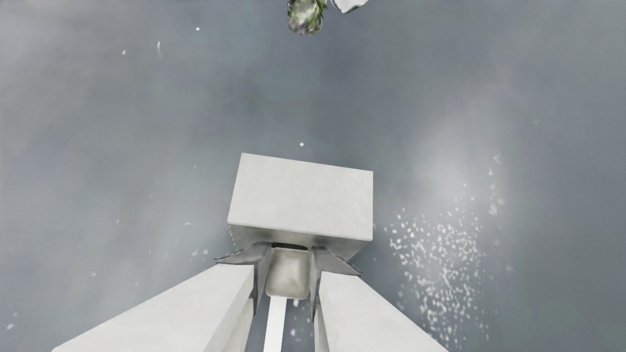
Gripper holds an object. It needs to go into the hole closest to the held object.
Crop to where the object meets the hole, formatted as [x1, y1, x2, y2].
[250, 220, 350, 320]
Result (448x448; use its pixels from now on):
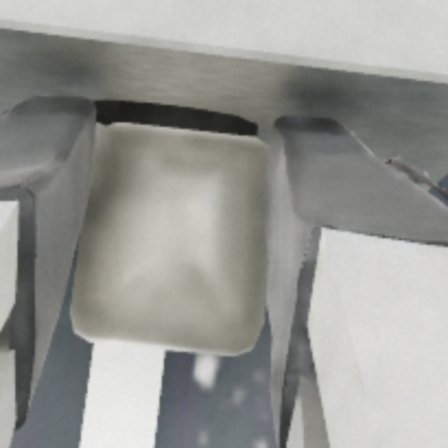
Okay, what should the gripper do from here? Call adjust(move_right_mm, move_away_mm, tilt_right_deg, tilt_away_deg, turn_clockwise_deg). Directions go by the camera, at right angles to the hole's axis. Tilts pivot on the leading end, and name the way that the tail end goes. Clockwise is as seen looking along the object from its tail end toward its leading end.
adjust(-1.9, 0.3, -1, 6, 0)
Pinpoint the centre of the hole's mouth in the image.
(167, 120)
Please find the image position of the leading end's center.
(185, 136)
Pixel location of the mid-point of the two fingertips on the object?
(181, 182)
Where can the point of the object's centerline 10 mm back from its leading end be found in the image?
(174, 241)
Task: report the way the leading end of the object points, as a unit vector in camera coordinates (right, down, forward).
[0.06, -0.84, 0.54]
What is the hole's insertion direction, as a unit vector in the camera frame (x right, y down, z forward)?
[0.09, -0.89, 0.45]
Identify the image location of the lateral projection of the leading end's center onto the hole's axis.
(165, 134)
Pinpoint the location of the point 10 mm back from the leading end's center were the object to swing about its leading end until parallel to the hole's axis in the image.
(172, 243)
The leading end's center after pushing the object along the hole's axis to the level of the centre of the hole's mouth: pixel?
(186, 122)
